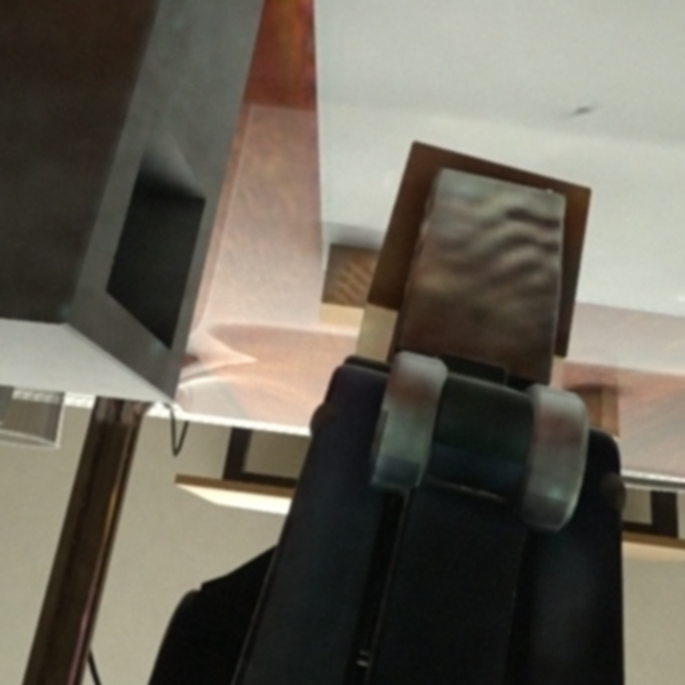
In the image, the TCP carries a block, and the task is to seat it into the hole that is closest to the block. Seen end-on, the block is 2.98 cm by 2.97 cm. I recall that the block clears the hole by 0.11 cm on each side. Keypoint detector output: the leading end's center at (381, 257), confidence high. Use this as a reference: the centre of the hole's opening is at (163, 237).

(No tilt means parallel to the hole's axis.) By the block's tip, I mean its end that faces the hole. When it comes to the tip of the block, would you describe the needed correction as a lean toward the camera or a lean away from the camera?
Away
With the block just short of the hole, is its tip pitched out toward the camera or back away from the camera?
Out toward the camera
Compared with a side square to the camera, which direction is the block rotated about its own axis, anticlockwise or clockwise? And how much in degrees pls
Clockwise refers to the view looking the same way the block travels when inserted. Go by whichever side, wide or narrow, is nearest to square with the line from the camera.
clockwise, 26°
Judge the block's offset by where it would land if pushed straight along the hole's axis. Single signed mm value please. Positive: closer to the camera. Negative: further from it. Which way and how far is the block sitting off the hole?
-2
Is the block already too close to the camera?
No
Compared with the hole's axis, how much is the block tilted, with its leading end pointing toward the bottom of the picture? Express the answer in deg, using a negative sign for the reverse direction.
-10
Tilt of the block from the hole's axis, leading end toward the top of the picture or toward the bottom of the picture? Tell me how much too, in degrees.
up, 10°
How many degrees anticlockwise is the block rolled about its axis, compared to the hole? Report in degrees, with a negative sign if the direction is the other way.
-4
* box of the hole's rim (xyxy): [104, 106, 206, 351]
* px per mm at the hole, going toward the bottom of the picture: 5.8
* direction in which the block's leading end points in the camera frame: [-0.96, -0.27, 0.04]
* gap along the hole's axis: 38 mm
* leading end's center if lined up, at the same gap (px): (380, 256)
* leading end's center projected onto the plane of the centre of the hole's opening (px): (167, 238)
